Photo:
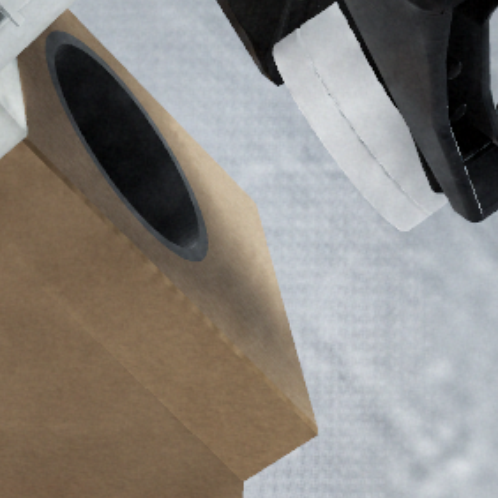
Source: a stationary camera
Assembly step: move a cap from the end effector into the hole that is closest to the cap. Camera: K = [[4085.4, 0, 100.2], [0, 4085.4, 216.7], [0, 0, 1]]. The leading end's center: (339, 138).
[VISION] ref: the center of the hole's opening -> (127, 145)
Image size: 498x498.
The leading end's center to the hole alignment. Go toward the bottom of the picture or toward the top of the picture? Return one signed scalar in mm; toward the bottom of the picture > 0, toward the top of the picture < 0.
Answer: -15.3
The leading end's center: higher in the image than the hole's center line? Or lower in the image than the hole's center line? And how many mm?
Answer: Lower, 15.3 mm
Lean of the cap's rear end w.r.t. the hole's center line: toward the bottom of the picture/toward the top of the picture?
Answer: Up
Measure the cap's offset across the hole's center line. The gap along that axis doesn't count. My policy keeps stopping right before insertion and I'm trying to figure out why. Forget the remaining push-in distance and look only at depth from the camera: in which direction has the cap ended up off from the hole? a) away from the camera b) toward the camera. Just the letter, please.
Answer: b
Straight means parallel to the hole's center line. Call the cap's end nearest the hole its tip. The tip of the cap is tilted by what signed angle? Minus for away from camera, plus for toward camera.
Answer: +5°
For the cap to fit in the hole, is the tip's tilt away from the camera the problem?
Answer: No
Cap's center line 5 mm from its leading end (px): (369, 117)
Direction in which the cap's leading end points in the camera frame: [-0.79, 0.57, 0.20]
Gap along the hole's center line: 27.5 mm
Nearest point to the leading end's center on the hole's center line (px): (288, 38)
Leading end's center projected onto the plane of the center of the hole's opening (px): (176, 245)
